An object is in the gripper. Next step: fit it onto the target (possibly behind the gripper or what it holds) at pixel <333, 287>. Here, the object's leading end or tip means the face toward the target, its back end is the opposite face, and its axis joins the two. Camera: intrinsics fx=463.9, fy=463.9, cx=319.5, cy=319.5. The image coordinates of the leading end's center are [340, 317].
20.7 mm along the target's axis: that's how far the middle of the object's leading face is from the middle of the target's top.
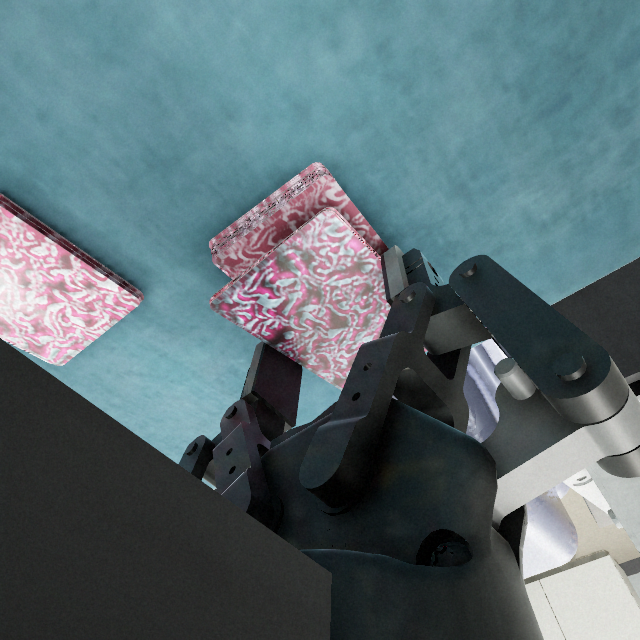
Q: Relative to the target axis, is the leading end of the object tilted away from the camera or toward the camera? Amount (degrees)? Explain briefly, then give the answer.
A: Leading end at [340, 317]
10 mm back along its center line: [345, 335]
If it were straight, that would be at [345, 334]
The difference has a component of 0.9 px away from the camera
At about 1.79 px/mm, that's 0.9 / 1.79 = 0.5 mm
Its back end leans asin(0.5 / 10) = 3° that way, so its leading end points toward the camera
So: toward, 3 deg
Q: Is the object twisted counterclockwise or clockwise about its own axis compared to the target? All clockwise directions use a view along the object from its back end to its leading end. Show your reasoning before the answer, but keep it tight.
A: Across its leading end, its midline runs from [287, 353] to [400, 277]
Matched to the target, that would run from [284, 351] to [402, 279]
So it's rolled about 3° counterclockwise
So: counterclockwise
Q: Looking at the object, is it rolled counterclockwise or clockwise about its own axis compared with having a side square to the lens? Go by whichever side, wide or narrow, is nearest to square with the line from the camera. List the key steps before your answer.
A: Across its leading end, its midline runs from [287, 353] to [400, 277]
Square to the camera, that would run from [271, 335] to [410, 299]
So it's rolled about 27° counterclockwise
So: counterclockwise
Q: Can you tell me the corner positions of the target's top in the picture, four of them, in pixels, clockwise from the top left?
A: [209, 260], [328, 170], [436, 308], [336, 368]
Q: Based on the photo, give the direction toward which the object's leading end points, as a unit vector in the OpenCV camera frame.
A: [-0.15, -0.71, 0.69]
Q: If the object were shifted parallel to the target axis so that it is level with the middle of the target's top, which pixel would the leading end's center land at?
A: [332, 286]
